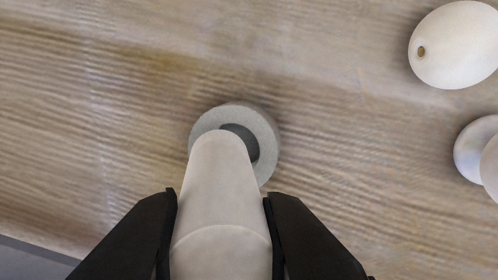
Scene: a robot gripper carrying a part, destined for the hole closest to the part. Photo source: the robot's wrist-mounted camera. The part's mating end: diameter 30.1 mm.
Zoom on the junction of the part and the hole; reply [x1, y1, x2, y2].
[10, 0, 290, 280]
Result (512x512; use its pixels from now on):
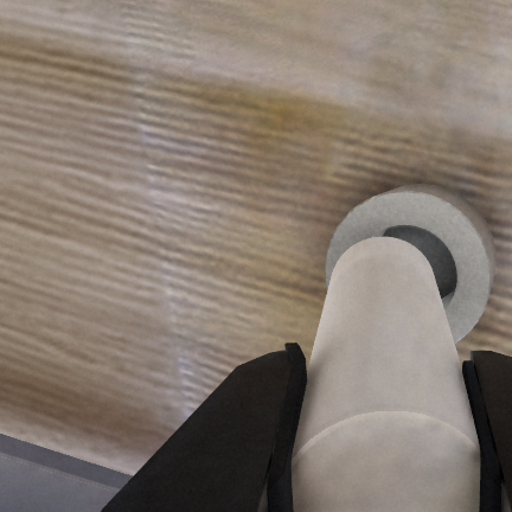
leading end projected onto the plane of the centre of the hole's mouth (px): (393, 276)

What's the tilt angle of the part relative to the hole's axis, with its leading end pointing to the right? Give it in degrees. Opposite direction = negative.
-14
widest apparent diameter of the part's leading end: 105 px
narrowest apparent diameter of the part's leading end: 98 px
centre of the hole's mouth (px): (405, 276)
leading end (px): (383, 286)
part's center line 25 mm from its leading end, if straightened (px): (358, 312)

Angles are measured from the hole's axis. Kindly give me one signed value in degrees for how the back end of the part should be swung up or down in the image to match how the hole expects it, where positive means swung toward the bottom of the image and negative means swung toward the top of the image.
-5°

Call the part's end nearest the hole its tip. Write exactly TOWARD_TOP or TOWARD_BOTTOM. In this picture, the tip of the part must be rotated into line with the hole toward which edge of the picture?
TOWARD_BOTTOM
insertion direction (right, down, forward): [0.15, -0.20, 0.97]
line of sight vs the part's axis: 19°
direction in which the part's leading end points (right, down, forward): [-0.09, -0.28, 0.96]
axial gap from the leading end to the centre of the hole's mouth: 13 mm
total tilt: 15°
